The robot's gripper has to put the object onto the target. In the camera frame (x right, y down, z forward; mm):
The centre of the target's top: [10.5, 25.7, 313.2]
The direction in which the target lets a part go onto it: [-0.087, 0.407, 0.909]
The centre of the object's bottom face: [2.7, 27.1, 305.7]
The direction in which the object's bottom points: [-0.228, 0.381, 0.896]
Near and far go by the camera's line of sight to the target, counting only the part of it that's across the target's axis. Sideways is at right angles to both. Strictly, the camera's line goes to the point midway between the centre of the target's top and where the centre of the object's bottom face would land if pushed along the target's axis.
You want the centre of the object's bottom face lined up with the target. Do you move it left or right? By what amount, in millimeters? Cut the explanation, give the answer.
right, 7 mm
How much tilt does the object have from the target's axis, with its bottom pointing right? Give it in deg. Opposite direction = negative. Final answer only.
-8
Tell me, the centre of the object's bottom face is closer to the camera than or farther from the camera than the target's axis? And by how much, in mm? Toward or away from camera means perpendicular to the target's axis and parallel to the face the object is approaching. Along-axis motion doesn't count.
closer, 7 mm
